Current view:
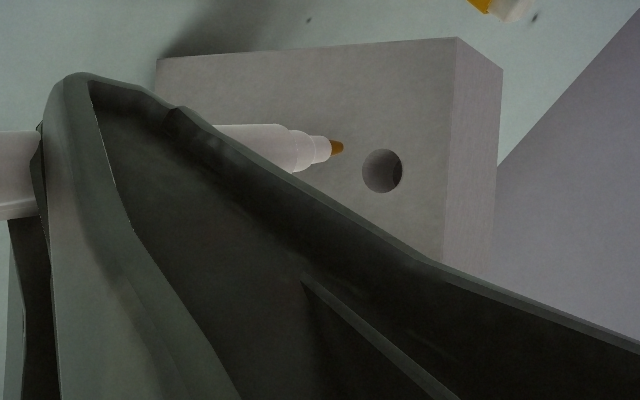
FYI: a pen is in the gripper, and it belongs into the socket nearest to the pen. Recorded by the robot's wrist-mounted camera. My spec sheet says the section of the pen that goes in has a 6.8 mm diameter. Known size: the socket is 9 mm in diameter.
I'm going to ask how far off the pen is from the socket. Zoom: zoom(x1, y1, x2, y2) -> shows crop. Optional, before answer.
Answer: zoom(200, 60, 420, 280)
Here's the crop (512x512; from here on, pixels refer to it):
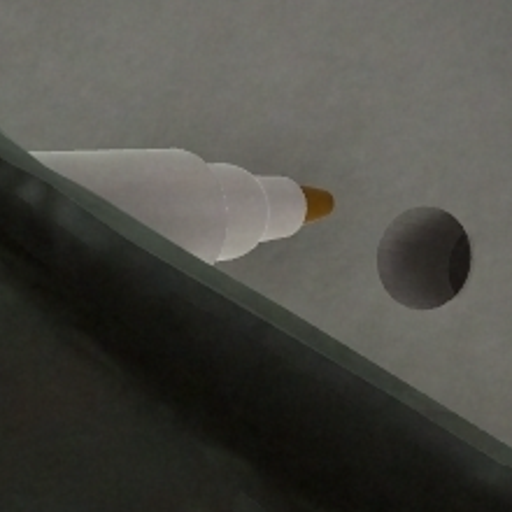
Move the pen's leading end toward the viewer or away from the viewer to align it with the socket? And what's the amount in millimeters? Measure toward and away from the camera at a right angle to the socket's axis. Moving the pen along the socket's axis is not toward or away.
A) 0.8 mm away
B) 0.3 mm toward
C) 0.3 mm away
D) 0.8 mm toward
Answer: D
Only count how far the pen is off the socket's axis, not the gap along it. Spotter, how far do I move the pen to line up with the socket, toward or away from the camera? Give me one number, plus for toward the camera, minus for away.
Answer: +0.8 mm
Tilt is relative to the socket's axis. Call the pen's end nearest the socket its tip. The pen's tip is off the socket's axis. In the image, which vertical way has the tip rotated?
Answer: Up
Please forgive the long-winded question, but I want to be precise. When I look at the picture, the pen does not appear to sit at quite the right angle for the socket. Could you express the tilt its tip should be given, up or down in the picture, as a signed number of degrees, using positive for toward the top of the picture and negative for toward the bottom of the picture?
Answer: -9°
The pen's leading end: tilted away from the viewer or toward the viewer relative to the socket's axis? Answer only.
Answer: Toward
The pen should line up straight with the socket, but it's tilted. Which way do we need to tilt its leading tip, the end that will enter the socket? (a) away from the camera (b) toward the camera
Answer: a
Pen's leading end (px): (325, 203)
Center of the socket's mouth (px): (423, 258)
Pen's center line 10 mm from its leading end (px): (243, 209)
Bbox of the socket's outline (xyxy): [376, 205, 471, 310]
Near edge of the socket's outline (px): (470, 266)
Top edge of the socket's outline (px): (432, 206)
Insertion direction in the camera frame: [0.52, 0.03, 0.85]
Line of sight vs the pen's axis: 35°
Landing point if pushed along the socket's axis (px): (421, 221)
